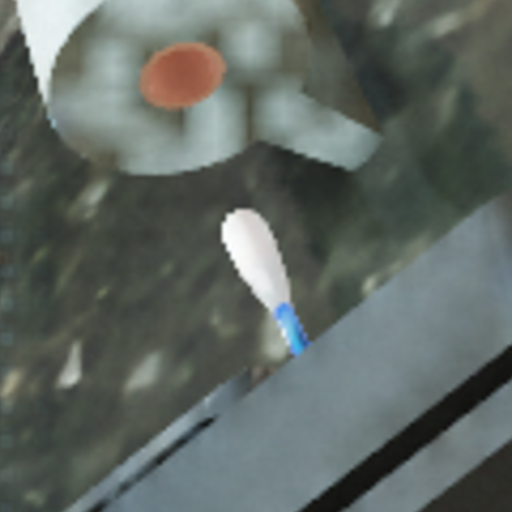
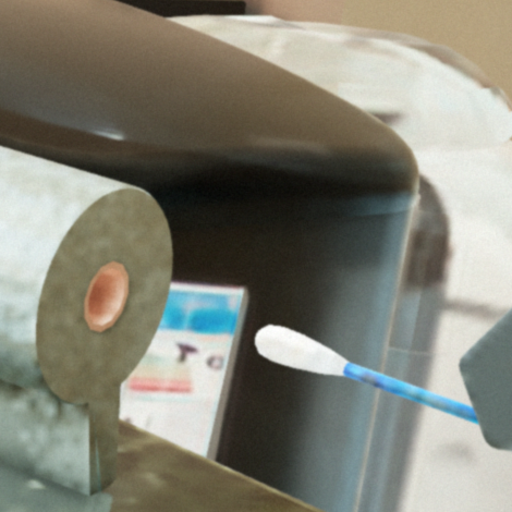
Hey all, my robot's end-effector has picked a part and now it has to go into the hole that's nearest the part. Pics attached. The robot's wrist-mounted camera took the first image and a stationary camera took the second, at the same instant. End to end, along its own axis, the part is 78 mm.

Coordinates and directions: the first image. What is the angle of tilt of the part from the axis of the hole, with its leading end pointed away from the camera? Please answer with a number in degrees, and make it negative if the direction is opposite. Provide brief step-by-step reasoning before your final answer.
If it were straight, the part would be seen about 48° from end-on
It's seen about 49° from end-on
Its rear end leans 49 - 48 = 1° farther from the camera, so its leading end points closer to the camera
=> -1
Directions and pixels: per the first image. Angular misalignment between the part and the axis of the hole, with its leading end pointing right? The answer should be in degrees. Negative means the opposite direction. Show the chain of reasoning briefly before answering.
Leading end at (237, 216)
20 mm back along its center line: (292, 330)
If it were straight, that would be at (280, 333)
The difference has a component of 12.1 px right
At about 8.43 px/mm, that's 12.1 / 8.43 = 1.4 mm
Its rear end leans asin(1.4 / 20) = 4° that way, so its leading end points left
=> -4
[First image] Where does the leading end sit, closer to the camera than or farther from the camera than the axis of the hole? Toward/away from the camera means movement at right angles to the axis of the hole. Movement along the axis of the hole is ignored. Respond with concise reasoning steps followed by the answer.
The first image: leading end at (237, 216), hole at (182, 76)
The second image: leading end at (257, 336), hole at (106, 296)
Let g be the gap along the axis, d the offset away from the first image's camera, and s the offset to the right in the first image
s ≈ 0.3 mm
In the first image it looks 19.1 mm out along the axis: 0.69 g + 0.73 d = 19.1
In the second image it looks -1.7 mm across the axis (down is positive): 0.99 d + 0.11 s = -1.7
Solving: g = 29.5 mm, d = -1.8 mm
=> closer
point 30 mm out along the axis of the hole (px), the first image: (238, 227)
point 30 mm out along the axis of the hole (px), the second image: (254, 346)
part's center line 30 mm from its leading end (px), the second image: (423, 396)
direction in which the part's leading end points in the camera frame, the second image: [-0.82, -0.29, 0.49]
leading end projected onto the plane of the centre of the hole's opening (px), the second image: (111, 287)
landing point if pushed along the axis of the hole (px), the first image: (181, 66)
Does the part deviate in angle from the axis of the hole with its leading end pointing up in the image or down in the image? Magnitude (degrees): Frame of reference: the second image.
up, 1°
